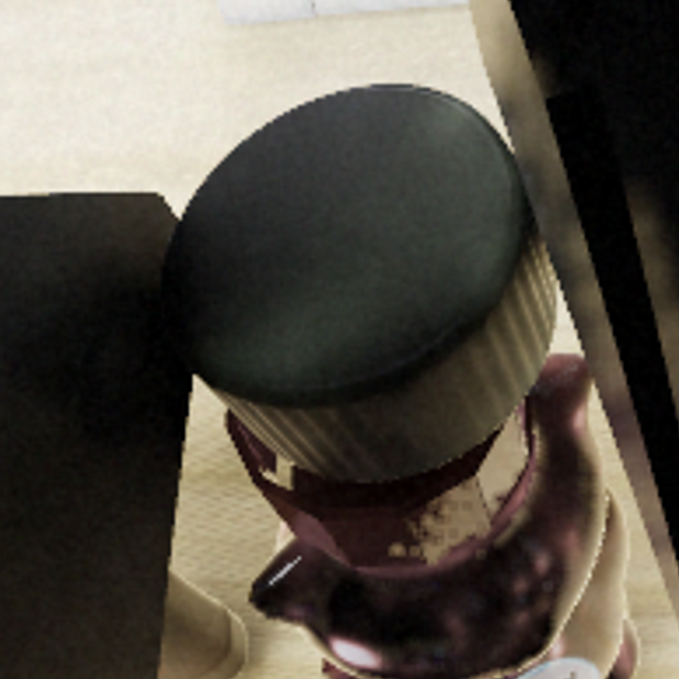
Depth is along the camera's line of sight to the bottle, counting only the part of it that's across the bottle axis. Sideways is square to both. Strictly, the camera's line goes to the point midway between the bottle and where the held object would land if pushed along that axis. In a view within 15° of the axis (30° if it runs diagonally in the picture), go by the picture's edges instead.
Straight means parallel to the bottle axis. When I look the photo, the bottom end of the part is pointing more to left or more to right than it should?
right
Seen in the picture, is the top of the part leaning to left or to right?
left
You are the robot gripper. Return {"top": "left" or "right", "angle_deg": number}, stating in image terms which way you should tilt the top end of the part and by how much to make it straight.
{"top": "right", "angle_deg": 8}
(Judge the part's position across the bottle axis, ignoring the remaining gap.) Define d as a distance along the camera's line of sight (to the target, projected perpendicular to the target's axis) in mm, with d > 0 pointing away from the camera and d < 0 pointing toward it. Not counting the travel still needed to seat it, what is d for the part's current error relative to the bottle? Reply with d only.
3.5
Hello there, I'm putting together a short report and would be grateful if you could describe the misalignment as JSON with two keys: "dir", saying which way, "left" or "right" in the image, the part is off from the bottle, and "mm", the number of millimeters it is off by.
{"dir": "right", "mm": 5.1}
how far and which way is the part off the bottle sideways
5.1 mm right
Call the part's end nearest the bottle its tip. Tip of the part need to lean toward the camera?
Yes
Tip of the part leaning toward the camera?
No
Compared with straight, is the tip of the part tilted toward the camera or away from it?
The tip is tilted 3° away from the camera.
